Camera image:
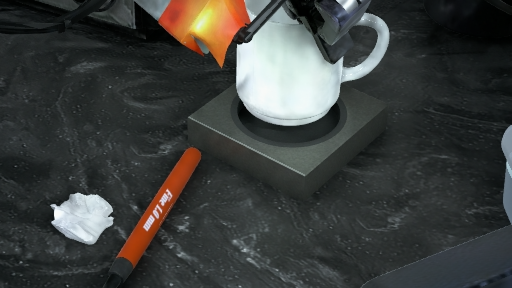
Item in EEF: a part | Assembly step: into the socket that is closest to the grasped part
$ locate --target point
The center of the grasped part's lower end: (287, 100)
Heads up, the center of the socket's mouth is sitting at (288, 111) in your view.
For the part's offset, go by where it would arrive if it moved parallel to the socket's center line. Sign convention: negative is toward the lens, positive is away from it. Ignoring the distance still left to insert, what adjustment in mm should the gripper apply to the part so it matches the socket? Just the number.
-9.6
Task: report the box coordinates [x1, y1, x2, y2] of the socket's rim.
[237, 81, 340, 142]
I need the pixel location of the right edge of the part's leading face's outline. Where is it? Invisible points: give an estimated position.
(331, 102)
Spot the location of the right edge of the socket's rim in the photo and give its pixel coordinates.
(340, 114)
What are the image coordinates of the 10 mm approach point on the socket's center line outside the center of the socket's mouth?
(289, 100)
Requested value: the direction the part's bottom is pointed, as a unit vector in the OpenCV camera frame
[-0.03, 0.79, 0.62]
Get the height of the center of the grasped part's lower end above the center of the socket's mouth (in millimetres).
3.0 mm
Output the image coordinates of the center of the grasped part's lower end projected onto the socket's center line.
(289, 107)
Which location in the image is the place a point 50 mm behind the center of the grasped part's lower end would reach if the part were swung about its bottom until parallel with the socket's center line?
(290, 44)
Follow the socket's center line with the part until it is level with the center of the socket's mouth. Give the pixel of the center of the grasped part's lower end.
(287, 103)
